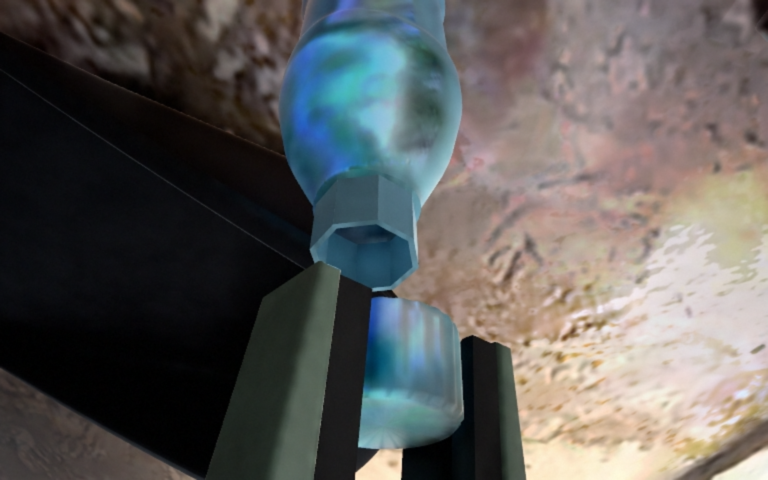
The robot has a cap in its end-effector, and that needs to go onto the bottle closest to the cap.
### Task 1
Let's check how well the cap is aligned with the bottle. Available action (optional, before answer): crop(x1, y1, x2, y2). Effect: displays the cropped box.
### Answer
crop(170, 110, 540, 480)
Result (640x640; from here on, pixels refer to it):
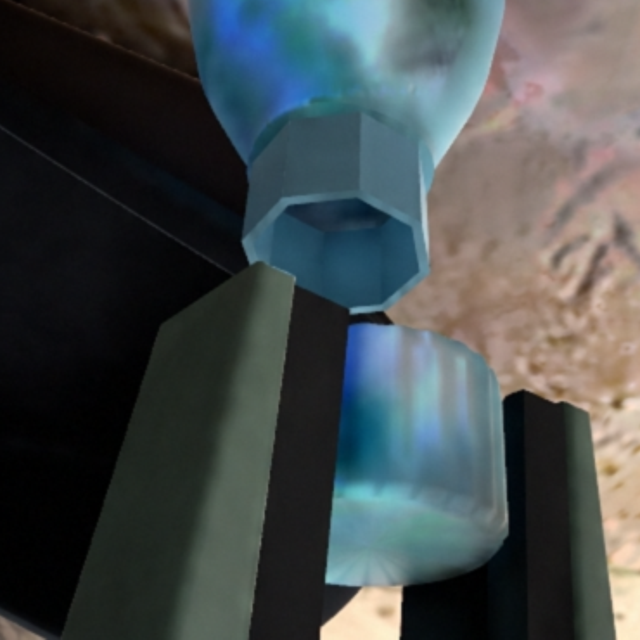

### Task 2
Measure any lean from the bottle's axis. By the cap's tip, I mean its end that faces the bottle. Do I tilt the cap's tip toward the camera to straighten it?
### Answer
No.

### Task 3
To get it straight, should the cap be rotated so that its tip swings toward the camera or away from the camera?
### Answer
Away from the camera

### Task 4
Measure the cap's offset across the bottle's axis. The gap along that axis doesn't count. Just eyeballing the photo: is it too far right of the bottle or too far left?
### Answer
It's too far right.

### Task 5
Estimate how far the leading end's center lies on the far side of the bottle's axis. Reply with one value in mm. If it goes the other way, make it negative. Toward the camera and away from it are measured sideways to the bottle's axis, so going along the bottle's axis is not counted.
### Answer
1

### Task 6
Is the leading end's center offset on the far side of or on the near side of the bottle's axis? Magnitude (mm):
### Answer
1 mm to the far side

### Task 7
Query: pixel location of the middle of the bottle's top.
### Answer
(337, 257)

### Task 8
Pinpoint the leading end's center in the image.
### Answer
(372, 389)

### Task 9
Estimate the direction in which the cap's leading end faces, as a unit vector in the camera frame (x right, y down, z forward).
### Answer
[0.02, -0.79, 0.61]

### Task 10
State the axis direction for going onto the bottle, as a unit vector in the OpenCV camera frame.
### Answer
[0.01, -0.71, 0.70]

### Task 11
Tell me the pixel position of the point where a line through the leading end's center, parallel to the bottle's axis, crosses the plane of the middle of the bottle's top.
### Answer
(372, 264)

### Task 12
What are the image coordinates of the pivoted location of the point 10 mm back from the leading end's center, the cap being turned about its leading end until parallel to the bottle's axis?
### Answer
(371, 459)

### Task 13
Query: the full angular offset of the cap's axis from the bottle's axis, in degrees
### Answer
7
